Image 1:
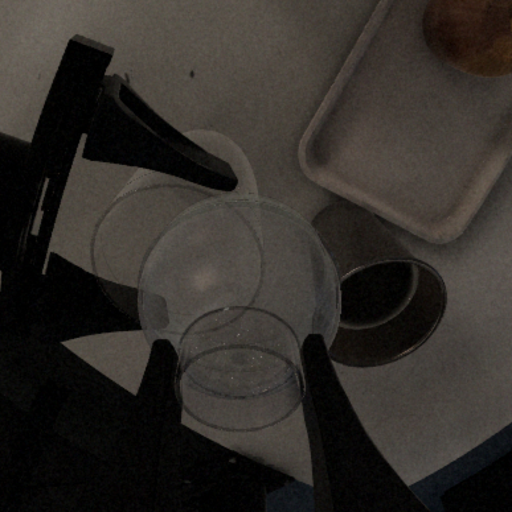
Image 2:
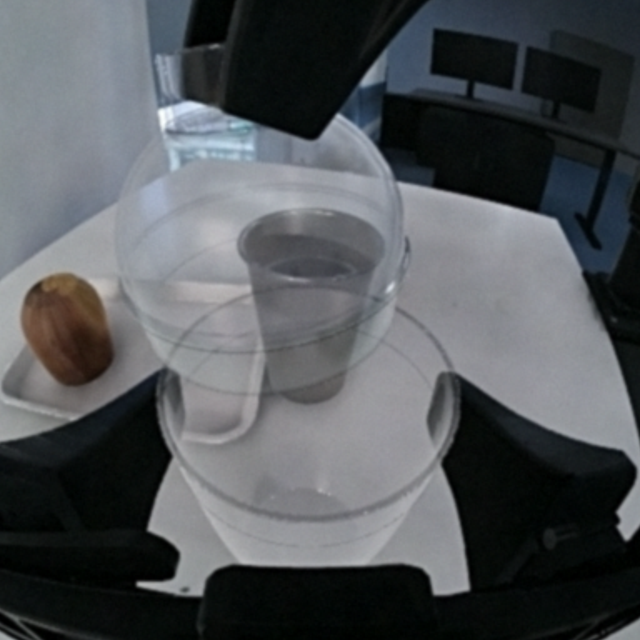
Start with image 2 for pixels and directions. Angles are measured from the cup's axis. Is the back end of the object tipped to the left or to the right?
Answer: left
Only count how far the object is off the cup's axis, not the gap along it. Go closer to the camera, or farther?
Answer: Closer.
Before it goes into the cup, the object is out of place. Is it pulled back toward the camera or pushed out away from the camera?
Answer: Pushed out
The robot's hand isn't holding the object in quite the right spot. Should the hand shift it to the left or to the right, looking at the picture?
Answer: It should shift it to the right.
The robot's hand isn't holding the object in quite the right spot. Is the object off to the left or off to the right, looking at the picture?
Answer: It's off to the left.
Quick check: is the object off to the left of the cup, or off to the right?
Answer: It's off to the left.
